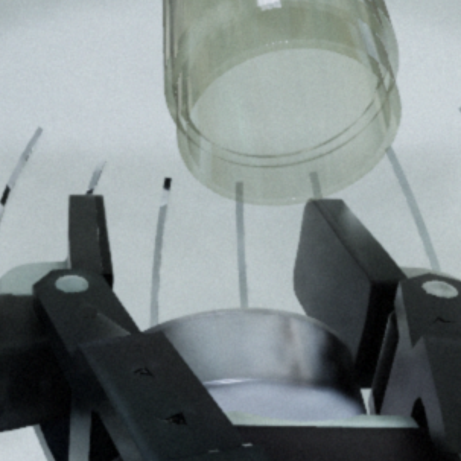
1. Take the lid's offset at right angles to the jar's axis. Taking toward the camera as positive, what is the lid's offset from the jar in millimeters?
-26.3 mm
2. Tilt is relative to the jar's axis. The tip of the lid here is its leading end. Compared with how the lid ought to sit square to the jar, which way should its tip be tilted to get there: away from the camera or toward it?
Away from the camera
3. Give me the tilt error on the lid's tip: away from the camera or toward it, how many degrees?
Toward the camera, 3°
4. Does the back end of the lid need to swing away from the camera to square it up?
No
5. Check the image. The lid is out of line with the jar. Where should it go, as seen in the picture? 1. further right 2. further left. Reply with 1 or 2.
1
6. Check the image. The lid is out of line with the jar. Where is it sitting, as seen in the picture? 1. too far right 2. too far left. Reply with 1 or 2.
2
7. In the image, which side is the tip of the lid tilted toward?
Left
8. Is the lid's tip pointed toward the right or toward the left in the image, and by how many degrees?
Toward the left, 5°
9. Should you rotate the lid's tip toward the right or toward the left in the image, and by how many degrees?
Toward the right, 5°
